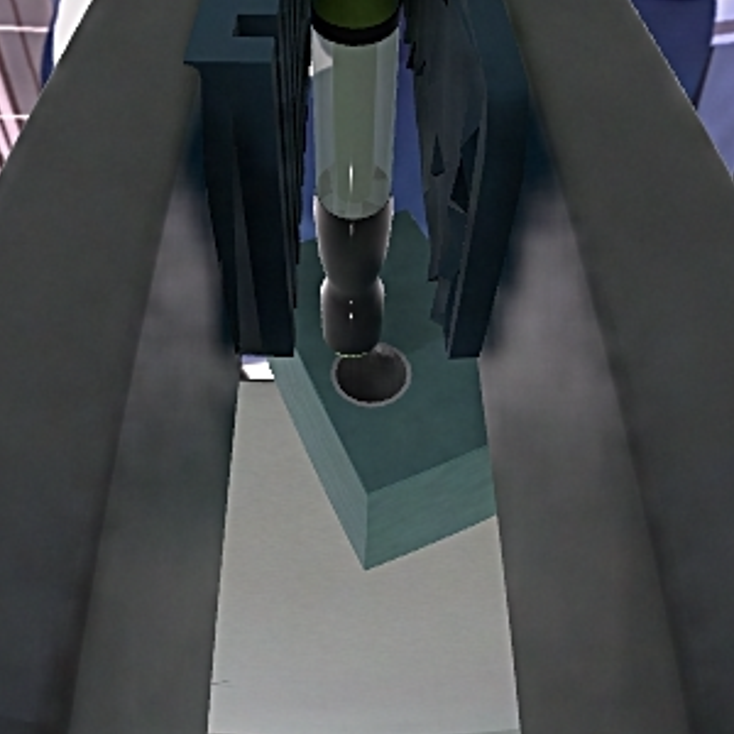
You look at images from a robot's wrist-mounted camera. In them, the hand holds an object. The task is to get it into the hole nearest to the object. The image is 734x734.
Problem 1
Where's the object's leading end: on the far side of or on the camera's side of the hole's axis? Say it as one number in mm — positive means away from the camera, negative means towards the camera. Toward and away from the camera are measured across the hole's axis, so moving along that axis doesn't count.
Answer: 2.6

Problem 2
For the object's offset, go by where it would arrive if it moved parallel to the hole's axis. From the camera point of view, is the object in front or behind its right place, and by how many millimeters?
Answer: Behind, 2.6 mm

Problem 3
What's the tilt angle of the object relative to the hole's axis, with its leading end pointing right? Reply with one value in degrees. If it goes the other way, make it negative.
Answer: 0

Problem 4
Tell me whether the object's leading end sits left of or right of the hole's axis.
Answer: Left

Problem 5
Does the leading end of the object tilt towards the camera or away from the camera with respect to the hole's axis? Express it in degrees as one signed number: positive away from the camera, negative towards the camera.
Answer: 8
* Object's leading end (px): [352, 334]
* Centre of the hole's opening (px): [371, 373]
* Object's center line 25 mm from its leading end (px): [352, 254]
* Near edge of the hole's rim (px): [371, 403]
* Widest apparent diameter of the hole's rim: 71 px
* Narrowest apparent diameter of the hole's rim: 57 px
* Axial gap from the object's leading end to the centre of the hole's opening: 8.0 mm
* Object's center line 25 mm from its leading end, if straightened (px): [352, 235]
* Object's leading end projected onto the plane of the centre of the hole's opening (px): [352, 360]
